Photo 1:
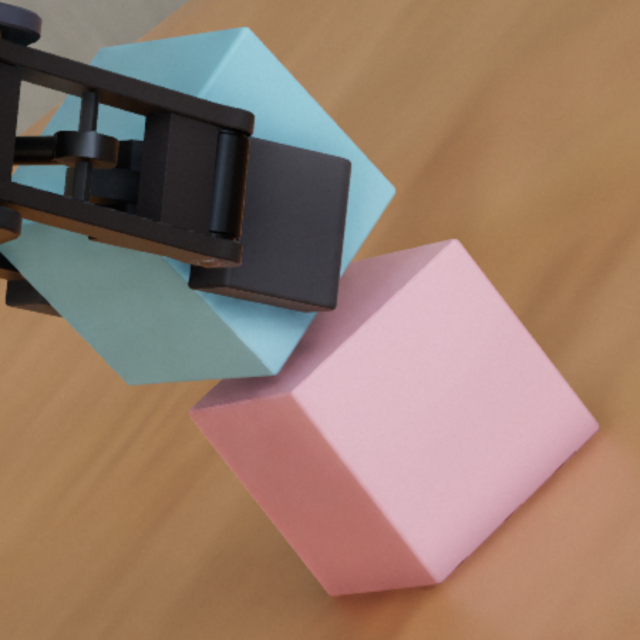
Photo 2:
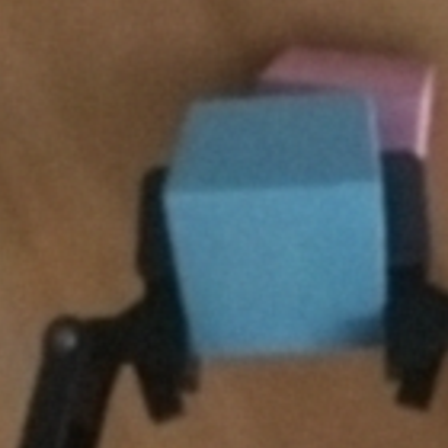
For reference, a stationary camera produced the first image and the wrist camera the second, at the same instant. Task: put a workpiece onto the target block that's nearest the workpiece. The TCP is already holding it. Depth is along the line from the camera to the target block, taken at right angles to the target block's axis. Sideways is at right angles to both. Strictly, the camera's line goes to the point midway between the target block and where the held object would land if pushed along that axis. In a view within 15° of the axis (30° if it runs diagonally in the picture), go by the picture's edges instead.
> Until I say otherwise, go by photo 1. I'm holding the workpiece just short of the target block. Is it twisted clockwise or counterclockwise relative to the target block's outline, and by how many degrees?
Counterclockwise, 7 degrees.
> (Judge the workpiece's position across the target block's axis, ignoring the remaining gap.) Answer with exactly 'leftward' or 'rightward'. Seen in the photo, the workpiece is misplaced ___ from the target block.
leftward
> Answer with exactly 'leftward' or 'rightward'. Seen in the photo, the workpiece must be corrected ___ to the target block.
rightward
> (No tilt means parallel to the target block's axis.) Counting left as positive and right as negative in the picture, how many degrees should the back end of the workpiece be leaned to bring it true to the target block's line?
-5°
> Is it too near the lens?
No
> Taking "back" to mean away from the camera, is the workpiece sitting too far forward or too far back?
too far back
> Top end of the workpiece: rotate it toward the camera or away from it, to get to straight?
Away
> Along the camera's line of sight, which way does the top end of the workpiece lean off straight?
Toward the camera
